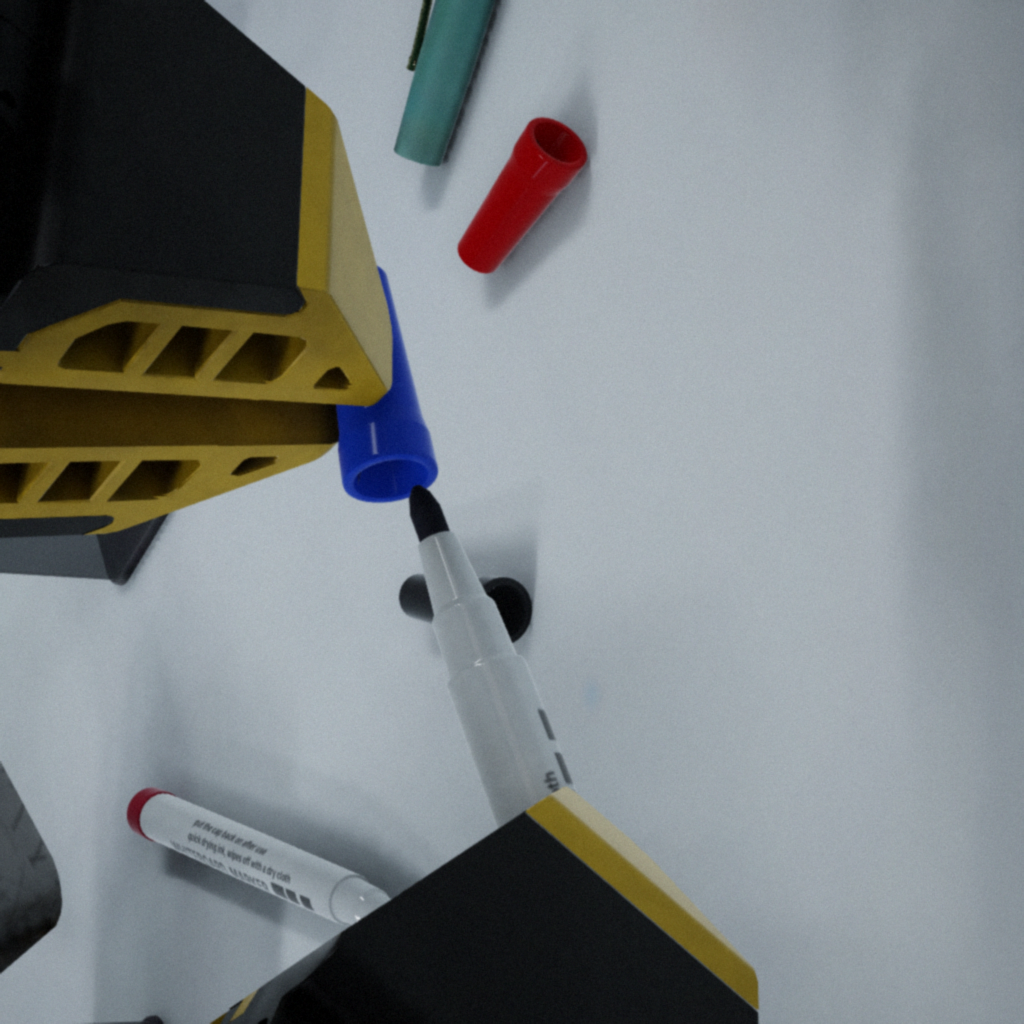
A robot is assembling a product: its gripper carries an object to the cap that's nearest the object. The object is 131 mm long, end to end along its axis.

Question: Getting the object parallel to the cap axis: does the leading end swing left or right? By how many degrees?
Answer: 9.2 degrees right
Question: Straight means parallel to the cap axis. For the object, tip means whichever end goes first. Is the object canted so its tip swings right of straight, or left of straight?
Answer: Left
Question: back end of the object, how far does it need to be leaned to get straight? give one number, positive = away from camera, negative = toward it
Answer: -7.1°
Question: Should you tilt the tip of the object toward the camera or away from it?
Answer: away
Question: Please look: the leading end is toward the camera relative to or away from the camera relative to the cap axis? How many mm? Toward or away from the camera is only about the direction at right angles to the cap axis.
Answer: 2 mm toward
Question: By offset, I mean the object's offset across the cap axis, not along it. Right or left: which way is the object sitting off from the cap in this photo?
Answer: right
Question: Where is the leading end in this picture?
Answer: (416, 486)
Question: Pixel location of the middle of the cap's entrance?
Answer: (391, 479)
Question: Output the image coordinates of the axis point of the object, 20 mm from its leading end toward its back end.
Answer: (463, 612)
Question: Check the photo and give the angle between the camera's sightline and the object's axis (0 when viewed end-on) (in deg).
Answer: 68.7
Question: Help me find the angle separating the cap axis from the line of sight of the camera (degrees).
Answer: 61.0
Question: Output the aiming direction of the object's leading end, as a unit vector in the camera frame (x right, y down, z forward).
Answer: [-0.34, -0.88, 0.34]
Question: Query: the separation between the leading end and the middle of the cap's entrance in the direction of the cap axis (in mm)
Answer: 3
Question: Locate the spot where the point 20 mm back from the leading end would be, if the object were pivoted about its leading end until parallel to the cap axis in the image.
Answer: (439, 612)
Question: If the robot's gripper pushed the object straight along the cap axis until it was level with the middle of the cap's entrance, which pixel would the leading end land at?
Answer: (412, 469)
